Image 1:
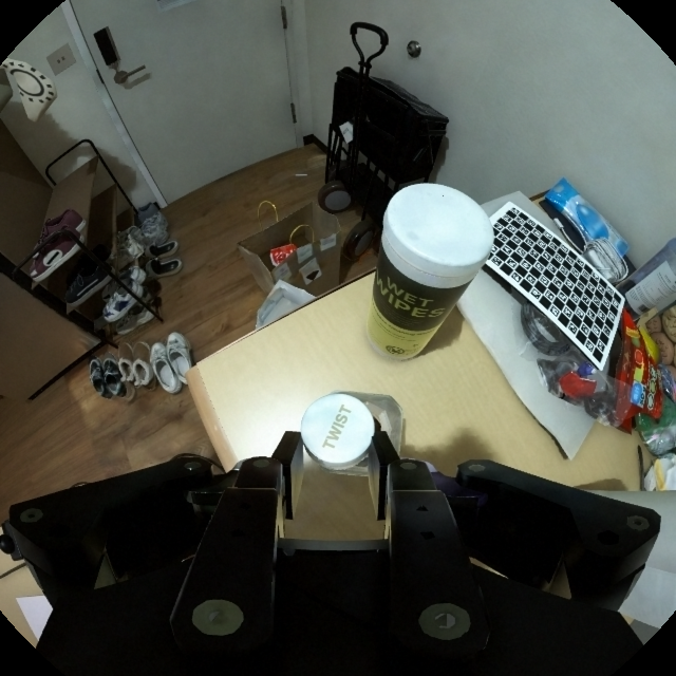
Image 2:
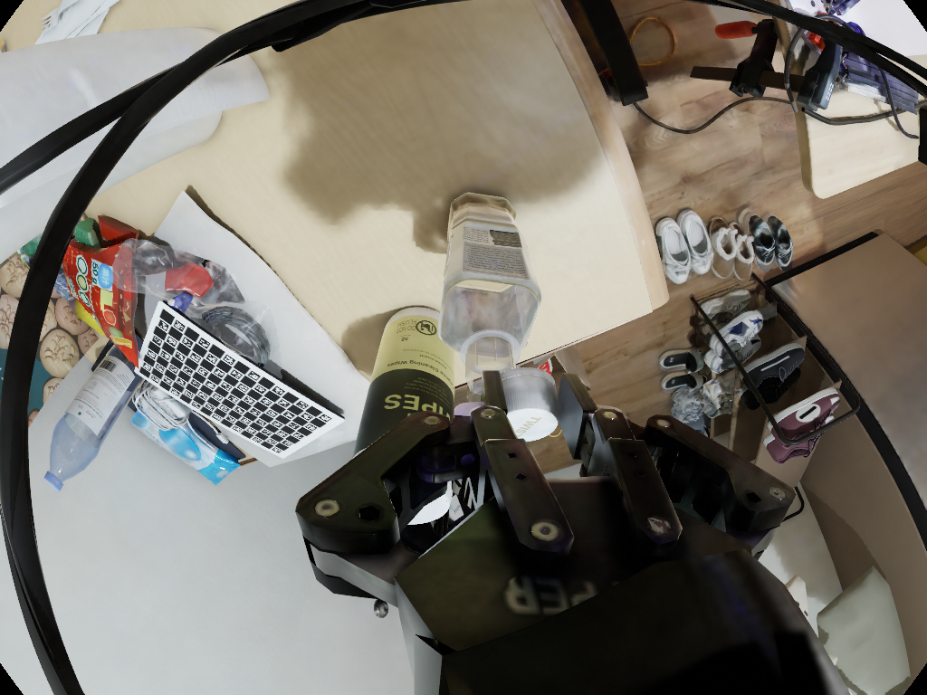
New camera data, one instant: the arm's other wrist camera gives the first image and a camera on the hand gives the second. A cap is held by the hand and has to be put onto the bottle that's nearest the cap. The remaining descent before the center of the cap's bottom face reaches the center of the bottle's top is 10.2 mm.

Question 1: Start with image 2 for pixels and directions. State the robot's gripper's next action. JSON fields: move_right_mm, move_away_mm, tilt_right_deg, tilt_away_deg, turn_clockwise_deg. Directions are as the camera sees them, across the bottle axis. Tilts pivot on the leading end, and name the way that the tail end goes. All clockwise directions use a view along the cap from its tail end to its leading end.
{"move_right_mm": -14.3, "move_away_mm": 2.7, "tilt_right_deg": 0, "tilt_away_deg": -7, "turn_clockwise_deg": 0}
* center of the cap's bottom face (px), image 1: (337, 436)
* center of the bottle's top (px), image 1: (365, 427)
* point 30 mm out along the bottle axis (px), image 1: (371, 422)
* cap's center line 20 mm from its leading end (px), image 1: (337, 428)
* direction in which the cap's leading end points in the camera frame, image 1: [0.02, 0.48, 0.88]
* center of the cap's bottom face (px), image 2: (521, 388)
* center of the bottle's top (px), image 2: (491, 380)
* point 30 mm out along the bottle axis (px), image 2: (494, 426)
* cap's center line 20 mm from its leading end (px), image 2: (525, 423)
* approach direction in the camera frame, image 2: [0.02, -0.64, 0.77]
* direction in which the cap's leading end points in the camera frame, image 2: [0.00, -0.73, 0.68]
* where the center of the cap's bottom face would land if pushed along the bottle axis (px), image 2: (520, 373)
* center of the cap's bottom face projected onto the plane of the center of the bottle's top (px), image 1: (338, 437)

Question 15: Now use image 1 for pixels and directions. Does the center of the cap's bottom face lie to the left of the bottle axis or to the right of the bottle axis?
left

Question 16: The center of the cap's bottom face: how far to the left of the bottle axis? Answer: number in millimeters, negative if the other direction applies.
14

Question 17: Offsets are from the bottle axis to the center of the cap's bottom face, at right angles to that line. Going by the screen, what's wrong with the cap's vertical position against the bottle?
It's low

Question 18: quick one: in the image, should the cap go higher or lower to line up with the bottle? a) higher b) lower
a
